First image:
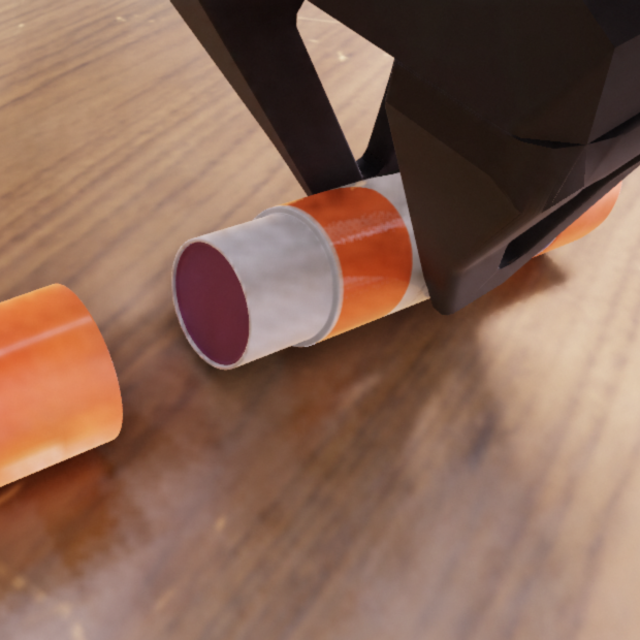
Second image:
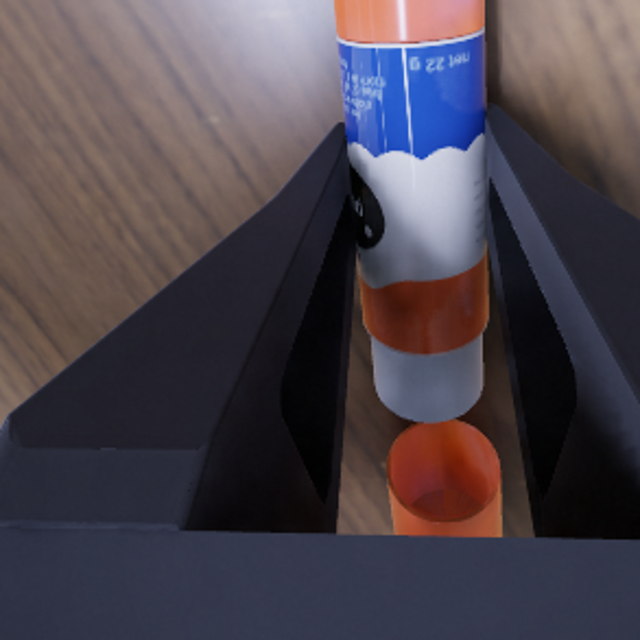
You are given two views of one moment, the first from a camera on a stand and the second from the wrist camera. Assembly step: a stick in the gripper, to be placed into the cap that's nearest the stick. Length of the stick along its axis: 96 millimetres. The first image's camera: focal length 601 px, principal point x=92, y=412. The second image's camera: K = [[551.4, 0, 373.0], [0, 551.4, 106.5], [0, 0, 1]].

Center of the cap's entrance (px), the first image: x=81, y=363
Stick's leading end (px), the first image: x=207, y=306
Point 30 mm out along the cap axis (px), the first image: x=227, y=307
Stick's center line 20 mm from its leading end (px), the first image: x=294, y=276
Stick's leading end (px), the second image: x=428, y=377
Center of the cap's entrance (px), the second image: x=442, y=465
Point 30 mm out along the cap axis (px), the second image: x=434, y=364
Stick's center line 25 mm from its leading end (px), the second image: x=423, y=282
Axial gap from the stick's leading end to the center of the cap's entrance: 26.7 mm
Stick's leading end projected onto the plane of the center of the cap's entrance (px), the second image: x=435, y=466
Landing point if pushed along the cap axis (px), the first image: x=76, y=355
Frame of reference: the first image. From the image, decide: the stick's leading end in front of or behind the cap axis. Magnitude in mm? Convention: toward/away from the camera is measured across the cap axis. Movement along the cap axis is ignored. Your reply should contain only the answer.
Behind, 0.7 mm
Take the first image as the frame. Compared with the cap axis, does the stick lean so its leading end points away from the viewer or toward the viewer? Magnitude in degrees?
0°
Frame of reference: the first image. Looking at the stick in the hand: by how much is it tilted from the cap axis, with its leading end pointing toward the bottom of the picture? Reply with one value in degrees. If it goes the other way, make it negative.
-1
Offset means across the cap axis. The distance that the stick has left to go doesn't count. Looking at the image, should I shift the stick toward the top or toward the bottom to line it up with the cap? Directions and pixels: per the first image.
Shift it toward the bottom of the image.
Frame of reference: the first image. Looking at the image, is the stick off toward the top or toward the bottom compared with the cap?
It's off toward the top of the image.
